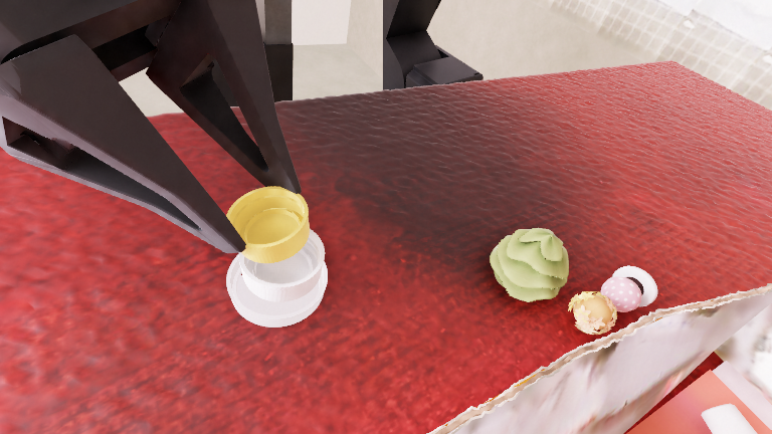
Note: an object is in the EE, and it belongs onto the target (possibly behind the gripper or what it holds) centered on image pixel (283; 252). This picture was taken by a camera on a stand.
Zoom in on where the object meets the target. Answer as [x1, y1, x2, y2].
[200, 170, 370, 340]
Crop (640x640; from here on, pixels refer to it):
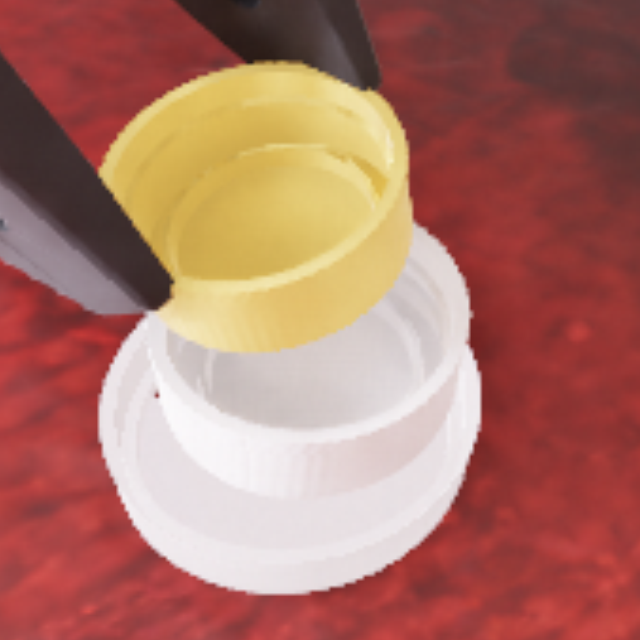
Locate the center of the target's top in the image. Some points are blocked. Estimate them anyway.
x=312, y=310
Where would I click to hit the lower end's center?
x=279, y=246
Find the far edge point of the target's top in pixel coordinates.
x=309, y=194
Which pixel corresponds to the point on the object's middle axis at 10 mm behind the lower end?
x=259, y=188
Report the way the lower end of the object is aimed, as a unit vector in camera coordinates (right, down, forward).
[-0.01, 0.65, 0.76]
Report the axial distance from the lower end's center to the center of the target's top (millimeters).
4
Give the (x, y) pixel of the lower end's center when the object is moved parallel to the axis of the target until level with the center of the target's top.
x=280, y=270
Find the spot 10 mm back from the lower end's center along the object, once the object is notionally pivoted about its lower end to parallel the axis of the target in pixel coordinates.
x=277, y=184
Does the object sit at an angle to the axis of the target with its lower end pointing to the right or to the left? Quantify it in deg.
11 deg right
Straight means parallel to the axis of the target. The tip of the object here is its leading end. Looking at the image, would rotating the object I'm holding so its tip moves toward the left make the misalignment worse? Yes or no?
No
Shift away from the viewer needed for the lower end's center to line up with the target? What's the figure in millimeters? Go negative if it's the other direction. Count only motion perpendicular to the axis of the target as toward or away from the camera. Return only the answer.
-6
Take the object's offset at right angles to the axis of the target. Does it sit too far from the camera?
Yes.
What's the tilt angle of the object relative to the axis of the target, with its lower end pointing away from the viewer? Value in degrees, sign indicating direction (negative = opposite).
2
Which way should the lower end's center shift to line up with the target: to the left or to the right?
Right
